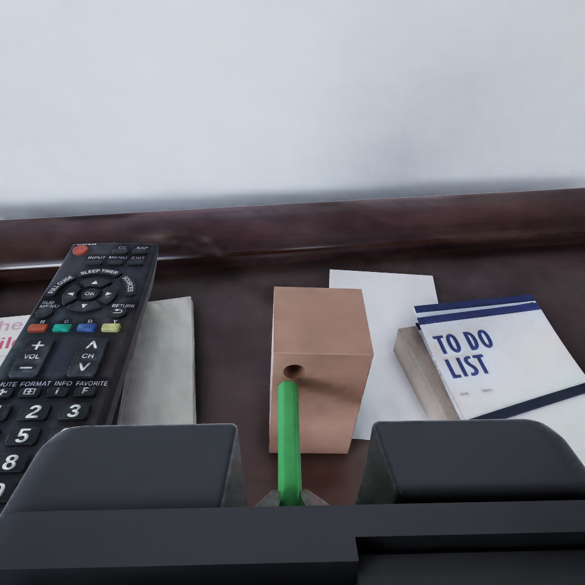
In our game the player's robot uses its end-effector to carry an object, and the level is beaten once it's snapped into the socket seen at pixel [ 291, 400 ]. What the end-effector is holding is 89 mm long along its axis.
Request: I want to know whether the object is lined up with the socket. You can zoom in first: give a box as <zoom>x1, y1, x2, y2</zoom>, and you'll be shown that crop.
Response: <zoom>210, 350, 340, 480</zoom>
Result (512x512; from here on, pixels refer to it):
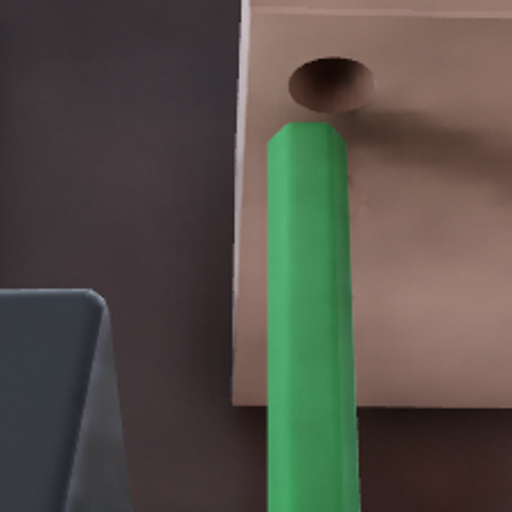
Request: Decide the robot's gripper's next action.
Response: Shift the object 1.4 mm right and 15.0 mm away from the camera. Then slide it straight in.
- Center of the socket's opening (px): (321, 198)
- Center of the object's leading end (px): (307, 140)
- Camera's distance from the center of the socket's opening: 20.6 cm
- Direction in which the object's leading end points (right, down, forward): [-0.02, -0.69, 0.72]
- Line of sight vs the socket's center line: 55.0°
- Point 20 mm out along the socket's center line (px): (325, 370)
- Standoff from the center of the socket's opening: 3.7 mm
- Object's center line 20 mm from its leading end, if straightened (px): (310, 320)
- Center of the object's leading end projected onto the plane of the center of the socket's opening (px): (306, 110)
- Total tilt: 1.5°
